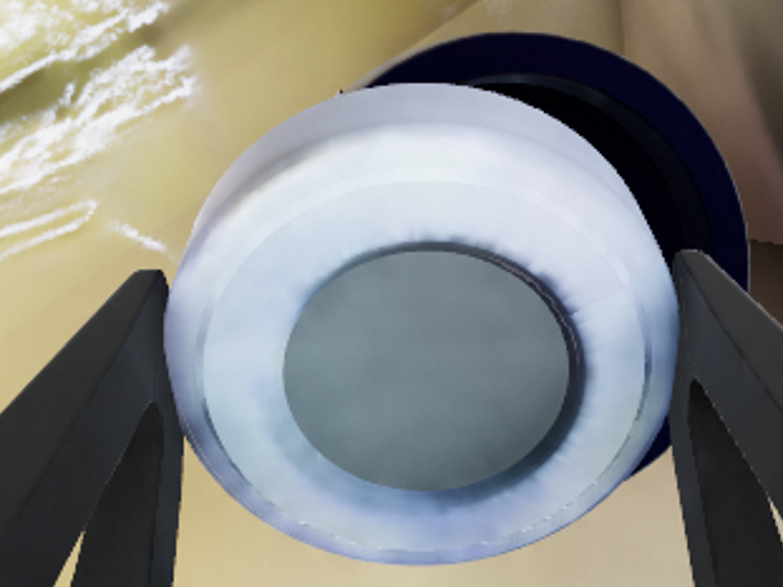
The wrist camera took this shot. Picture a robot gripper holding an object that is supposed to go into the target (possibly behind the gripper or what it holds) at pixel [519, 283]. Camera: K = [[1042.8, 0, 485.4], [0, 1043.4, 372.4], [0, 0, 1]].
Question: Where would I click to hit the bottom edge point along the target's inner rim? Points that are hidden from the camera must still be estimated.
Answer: [518, 477]
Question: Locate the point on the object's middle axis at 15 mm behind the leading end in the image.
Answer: [427, 382]
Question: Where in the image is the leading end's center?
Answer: [424, 317]
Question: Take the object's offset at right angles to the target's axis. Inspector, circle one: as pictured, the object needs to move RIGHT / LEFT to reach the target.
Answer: Right
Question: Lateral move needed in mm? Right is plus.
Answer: 16.8 mm
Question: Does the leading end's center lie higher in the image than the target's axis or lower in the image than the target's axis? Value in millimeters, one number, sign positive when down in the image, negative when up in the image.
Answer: 1.2
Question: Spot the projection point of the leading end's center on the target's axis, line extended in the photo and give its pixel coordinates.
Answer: [554, 305]
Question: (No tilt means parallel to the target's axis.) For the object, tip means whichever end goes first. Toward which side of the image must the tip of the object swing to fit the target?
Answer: Left
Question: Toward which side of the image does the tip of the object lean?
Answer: Right
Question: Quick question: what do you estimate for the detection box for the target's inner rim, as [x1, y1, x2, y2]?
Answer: [317, 75, 713, 475]
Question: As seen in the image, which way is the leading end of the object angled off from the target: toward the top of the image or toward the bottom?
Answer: top
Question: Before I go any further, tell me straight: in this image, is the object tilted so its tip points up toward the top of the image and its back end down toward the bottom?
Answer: Yes
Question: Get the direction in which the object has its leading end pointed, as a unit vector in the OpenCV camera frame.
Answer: [-0.07, -0.54, 0.84]
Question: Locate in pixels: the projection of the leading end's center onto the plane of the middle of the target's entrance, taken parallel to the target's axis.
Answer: [410, 292]
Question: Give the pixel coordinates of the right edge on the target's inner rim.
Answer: [714, 280]
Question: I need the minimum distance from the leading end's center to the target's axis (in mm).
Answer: 16.9 mm
